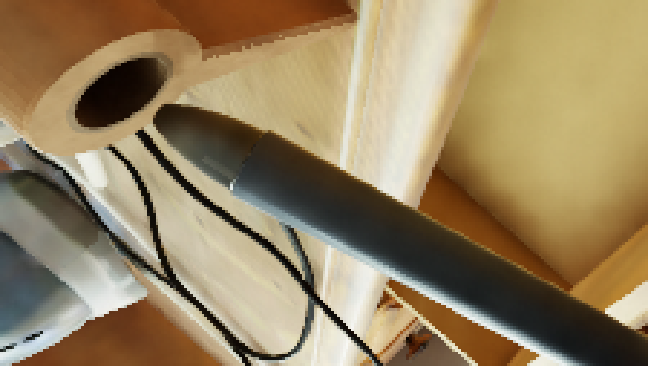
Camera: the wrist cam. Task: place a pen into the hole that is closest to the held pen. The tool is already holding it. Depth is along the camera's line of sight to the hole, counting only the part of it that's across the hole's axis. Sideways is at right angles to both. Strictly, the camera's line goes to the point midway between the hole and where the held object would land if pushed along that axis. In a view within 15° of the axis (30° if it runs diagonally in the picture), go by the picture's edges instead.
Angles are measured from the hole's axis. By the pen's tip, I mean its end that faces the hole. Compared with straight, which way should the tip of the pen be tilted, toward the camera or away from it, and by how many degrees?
Away from the camera, 7°

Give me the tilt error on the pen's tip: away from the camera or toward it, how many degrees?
Toward the camera, 7°

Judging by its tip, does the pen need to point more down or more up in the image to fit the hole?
up

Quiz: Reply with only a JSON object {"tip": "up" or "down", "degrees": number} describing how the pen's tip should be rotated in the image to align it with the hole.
{"tip": "up", "degrees": 14}

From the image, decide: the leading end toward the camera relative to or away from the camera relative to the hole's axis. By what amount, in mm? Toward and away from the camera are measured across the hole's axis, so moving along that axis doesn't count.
3.9 mm away

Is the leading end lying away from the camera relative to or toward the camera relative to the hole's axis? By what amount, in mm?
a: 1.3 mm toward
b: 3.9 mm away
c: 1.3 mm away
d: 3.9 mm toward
b
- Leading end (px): (157, 111)
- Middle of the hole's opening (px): (123, 92)
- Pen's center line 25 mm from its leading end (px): (341, 209)
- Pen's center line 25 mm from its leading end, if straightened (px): (307, 241)
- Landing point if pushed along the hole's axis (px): (142, 98)
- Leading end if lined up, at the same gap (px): (138, 106)
